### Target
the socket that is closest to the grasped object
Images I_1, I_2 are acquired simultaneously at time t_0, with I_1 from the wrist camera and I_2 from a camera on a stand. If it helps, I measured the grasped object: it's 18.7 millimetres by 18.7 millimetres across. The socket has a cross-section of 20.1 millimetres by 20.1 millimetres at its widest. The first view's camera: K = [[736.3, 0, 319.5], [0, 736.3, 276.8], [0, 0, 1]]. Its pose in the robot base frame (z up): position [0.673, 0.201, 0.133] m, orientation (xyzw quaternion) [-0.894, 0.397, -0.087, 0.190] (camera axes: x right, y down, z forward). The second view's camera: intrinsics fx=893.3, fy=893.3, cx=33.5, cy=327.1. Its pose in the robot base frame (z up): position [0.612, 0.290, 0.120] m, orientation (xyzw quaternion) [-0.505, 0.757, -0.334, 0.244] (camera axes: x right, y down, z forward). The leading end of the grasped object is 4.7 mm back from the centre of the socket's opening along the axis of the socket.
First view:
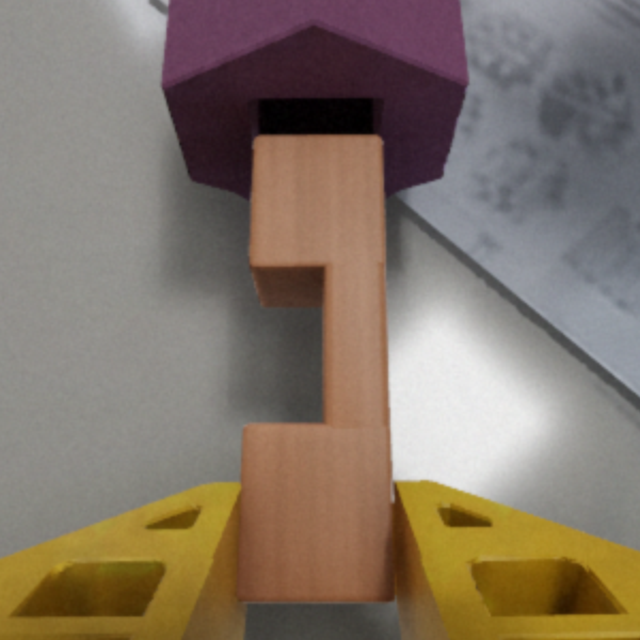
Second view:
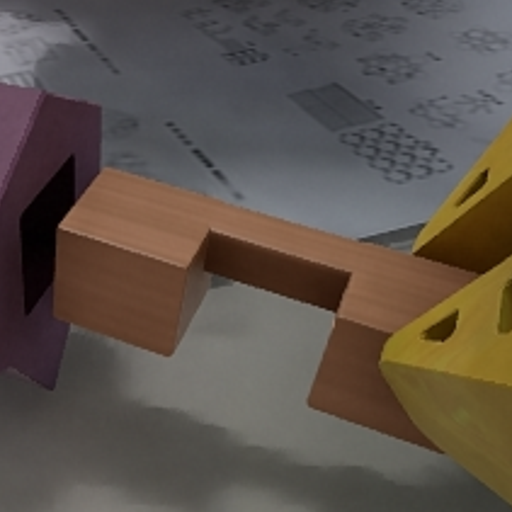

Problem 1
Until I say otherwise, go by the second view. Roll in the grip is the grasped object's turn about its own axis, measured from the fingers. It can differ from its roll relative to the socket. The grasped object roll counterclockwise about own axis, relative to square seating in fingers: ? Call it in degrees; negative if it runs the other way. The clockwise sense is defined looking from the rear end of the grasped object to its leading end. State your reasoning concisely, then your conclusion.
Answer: Across its leading end, its midline runs from (74, 285) to (80, 193)
Square in the fingers, that would run from (74, 285) to (80, 193)
So it's rolled about 0°
=> 0
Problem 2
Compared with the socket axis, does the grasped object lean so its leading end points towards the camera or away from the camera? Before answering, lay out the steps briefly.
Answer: If it were straight, the grasped object would be seen about 71° from end-on
It's seen about 73° from end-on
Its rear end leans 73 - 71 = 2° away from the camera, so its leading end points towards the camera
=> Towards
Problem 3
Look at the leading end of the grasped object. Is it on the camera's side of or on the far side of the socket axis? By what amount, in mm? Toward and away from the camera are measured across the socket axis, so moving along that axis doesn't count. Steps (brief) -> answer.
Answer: The second view: leading end at (77, 241), socket at (49, 235)
The first view: leading end at (318, 164), socket at (315, 138)
Let g be the gap along the axis, d the offset away from the second view's camera, and s the offset downward in the second view
s ≈ -0.1 mm
In the second view it looks 4.5 mm out along the axis: 0.94 g + 0.35 d = 4.5
In the first view it looks 0.4 mm across the axis (right is positive): 0.78 d - 0.62 s = 0.4
Solving: g = 4.6 mm, d = 0.4 mm
=> Far side, 0.4 mm
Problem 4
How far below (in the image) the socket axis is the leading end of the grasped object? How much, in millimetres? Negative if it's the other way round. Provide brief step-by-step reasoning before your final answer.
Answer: Leading end at (77, 241), socket at (49, 235)
Gap along the axis ≈ 4.7 mm
Pushed straight in, it lands at (50, 234)
Its miss has a component of 0.6 px up in the image
Scale that way ≈ 6.19 px/mm
Offset = 0.6 / 6.19 = 0.1 mm
=> -0.1
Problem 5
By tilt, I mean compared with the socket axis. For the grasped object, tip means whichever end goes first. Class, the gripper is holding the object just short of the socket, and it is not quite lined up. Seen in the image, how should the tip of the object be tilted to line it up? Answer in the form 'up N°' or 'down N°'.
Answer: down 4°
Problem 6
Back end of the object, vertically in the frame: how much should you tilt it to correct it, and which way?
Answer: 4°, up
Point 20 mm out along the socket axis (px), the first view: (316, 252)
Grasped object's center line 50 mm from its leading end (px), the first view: (317, 499)
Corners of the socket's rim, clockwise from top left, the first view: (245, 98), (384, 97), (375, 172), (257, 173)
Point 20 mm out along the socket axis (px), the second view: (167, 264)
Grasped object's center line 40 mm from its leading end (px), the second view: (324, 320)
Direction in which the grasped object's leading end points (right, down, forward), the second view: [-0.90, -0.32, 0.31]
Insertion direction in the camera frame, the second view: [-0.90, -0.26, 0.34]
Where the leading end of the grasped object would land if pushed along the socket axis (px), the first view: (318, 139)
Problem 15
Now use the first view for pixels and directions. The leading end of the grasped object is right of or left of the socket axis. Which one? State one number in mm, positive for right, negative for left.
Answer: 0.4
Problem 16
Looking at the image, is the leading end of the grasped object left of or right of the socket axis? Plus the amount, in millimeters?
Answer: Right, 0.4 mm
